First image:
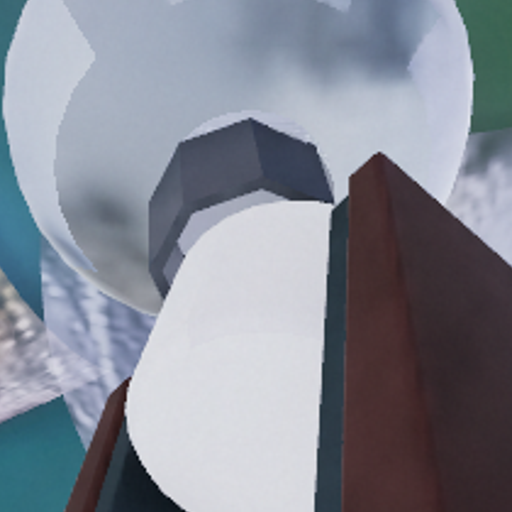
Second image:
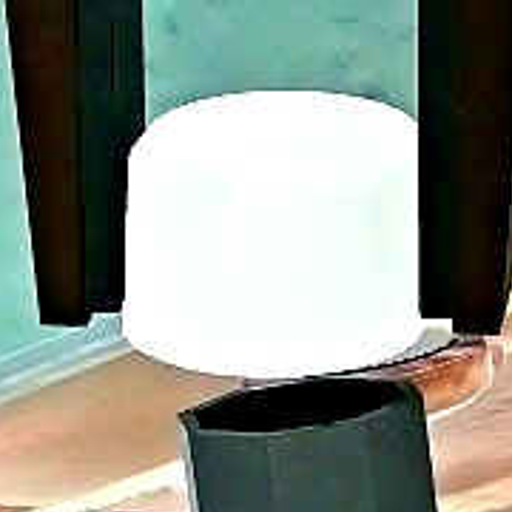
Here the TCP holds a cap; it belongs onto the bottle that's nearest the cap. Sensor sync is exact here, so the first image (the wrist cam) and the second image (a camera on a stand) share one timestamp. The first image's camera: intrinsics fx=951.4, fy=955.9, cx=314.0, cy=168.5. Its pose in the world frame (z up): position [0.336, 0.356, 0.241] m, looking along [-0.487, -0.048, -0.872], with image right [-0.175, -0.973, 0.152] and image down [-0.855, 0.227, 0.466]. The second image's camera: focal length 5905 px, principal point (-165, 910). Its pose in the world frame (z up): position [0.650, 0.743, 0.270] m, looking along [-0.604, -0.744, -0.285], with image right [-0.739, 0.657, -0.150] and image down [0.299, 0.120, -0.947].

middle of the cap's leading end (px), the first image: (301, 313)
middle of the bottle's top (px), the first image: (255, 269)
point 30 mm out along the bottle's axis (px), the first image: (290, 467)
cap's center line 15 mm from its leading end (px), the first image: (292, 412)
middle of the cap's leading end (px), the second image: (273, 323)
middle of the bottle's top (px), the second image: (297, 405)
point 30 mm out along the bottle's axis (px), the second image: (255, 85)
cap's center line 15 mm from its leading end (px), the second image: (273, 169)
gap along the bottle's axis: 7.0 mm
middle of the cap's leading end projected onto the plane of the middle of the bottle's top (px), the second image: (282, 397)
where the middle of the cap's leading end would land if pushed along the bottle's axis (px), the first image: (292, 275)

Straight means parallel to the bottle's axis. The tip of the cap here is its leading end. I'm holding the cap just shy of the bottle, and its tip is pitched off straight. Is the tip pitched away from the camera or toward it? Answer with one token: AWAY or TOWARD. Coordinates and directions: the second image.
AWAY

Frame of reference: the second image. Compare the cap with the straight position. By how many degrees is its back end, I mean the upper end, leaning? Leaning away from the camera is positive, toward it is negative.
-9°

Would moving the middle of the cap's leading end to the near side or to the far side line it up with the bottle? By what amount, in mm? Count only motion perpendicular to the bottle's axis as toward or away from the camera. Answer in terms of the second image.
near side, 4.3 mm

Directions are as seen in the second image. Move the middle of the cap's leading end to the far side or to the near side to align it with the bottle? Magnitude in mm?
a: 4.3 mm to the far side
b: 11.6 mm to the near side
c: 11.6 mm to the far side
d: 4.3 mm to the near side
d

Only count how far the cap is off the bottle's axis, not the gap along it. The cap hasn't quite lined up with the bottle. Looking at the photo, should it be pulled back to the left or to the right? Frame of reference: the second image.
It should be pulled back to the right.

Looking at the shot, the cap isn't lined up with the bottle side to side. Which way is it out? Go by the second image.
Left

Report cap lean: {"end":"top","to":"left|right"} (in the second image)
{"end":"top","to":"right"}

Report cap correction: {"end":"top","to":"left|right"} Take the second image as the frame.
{"end":"top","to":"left"}
